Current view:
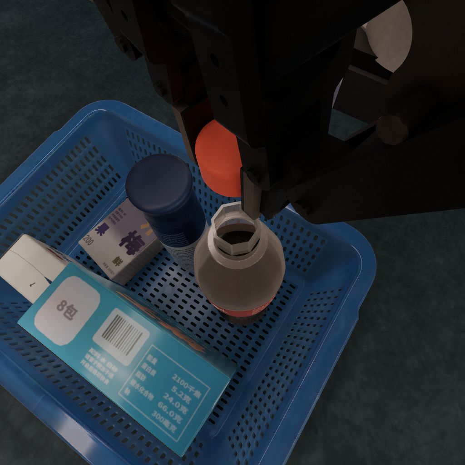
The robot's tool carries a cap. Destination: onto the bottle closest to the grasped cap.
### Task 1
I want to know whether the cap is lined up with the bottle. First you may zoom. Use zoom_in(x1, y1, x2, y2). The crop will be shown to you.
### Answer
zoom_in(160, 110, 320, 270)
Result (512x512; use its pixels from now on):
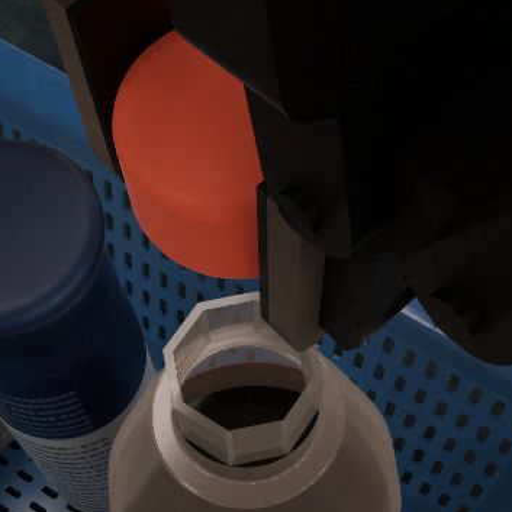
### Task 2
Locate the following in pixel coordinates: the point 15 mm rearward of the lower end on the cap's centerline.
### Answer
[234, 115]
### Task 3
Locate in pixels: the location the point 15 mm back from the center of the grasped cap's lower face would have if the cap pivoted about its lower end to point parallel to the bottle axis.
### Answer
[236, 115]
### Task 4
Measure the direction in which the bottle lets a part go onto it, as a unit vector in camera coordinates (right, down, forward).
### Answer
[0.04, 0.35, 0.93]
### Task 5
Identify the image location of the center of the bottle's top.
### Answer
[242, 363]
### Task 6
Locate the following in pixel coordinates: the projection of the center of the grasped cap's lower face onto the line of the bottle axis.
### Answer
[236, 296]
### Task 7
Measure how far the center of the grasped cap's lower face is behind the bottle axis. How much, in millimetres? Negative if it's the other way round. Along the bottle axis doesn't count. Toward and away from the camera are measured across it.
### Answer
16
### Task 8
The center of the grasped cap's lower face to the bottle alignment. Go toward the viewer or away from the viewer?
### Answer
toward
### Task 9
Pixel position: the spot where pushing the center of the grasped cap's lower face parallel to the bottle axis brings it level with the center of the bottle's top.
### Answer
[245, 264]
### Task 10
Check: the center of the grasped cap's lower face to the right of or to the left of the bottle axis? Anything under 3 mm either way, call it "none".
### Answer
none
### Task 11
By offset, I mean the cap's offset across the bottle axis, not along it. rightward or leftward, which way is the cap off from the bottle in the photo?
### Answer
rightward
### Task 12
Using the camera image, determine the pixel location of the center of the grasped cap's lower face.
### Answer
[240, 184]
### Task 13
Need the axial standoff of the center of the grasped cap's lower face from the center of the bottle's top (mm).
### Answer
22 mm
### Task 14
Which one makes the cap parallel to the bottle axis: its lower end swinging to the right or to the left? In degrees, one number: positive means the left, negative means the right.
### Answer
0.9
